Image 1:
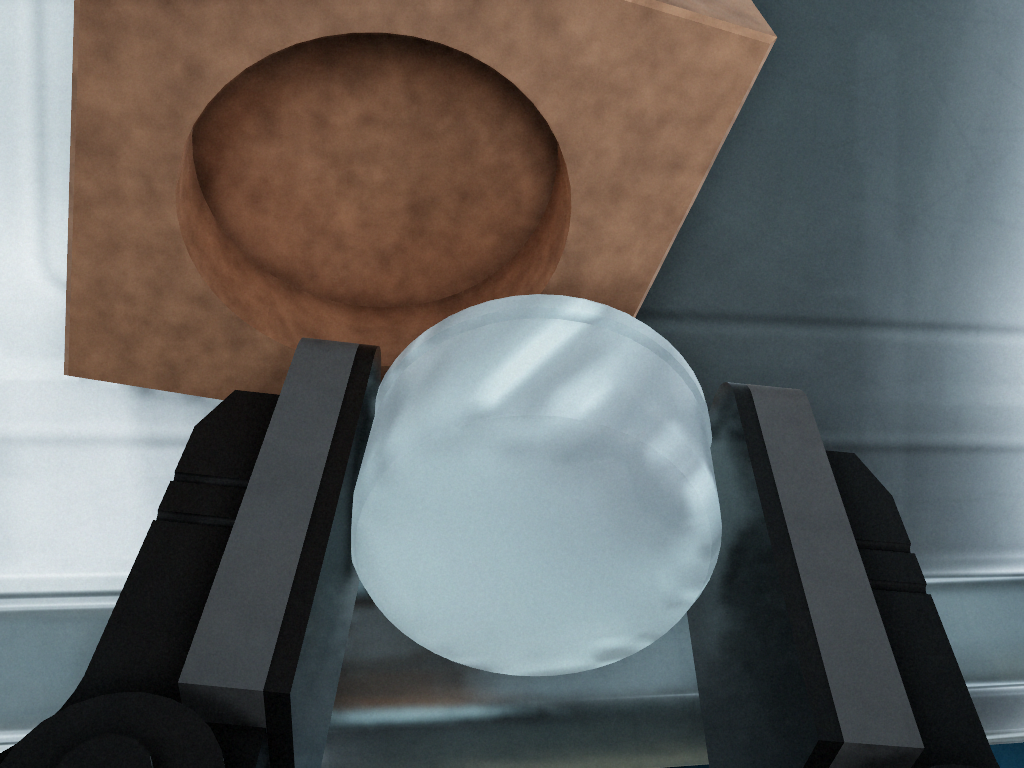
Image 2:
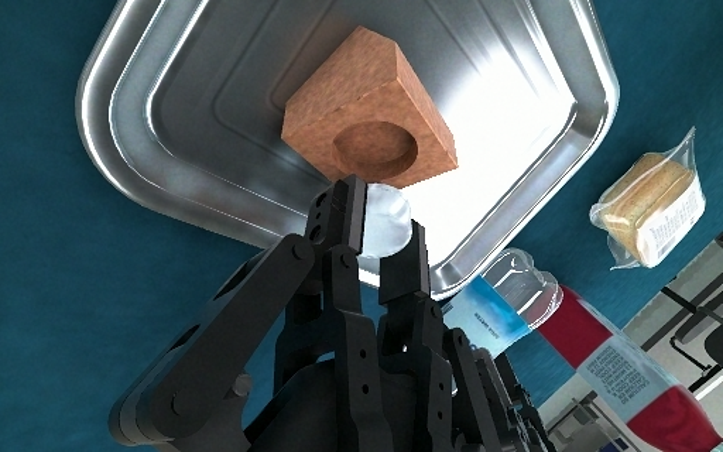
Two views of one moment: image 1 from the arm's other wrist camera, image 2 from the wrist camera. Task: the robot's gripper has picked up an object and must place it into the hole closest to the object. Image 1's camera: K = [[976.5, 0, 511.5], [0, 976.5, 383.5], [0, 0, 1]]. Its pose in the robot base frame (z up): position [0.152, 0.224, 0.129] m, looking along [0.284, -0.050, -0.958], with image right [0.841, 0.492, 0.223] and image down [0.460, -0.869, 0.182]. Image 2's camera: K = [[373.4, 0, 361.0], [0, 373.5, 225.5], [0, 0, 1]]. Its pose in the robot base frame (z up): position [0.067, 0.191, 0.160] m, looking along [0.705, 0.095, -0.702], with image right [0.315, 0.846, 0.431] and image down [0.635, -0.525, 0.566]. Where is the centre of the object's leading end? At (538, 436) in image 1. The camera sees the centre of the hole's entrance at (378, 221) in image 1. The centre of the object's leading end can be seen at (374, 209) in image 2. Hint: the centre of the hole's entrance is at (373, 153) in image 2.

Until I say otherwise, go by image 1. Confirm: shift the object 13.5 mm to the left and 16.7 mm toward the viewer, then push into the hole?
Not yet. Swing the object's tail end 6° to the right and 9° away from the viewer, pivoting on its leading end. Then make that move, and guide it straight in.
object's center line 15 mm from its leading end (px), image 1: (539, 545)
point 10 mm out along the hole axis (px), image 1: (377, 284)
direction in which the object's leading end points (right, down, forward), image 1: [0.02, -0.56, 0.83]
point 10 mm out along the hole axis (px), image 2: (374, 172)
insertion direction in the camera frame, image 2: [0.01, -0.86, 0.51]
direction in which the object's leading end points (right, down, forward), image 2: [0.00, -0.75, 0.66]
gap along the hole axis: 13.9 mm
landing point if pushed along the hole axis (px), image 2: (374, 184)
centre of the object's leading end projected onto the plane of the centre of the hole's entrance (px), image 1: (524, 343)
